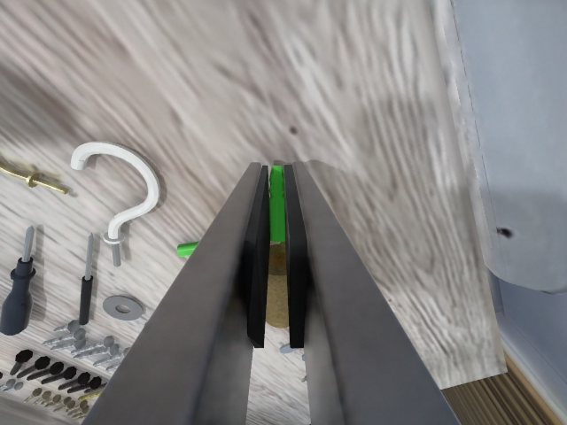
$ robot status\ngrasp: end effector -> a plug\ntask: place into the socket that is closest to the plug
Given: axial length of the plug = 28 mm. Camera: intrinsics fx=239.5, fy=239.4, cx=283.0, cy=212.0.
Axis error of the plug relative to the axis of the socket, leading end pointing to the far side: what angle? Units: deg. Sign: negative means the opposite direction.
-23
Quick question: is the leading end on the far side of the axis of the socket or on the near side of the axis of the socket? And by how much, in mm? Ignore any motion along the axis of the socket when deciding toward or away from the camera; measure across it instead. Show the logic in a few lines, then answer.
Leading end at (278, 239), socket at (279, 258)
Gap along the axis ≈ 6.0 mm
Pushed straight in, it lands at (279, 251)
Its miss has a component of 7.3 px to the far side
Scale that way ≈ 1.72 px/mm
Offset = 7.3 / 1.72 = 4.2 mm
Answer: Far side, 4.2 mm
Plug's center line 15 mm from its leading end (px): (277, 201)
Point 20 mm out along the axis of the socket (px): (278, 214)
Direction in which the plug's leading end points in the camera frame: [0.02, 0.99, 0.16]
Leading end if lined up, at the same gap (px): (279, 246)
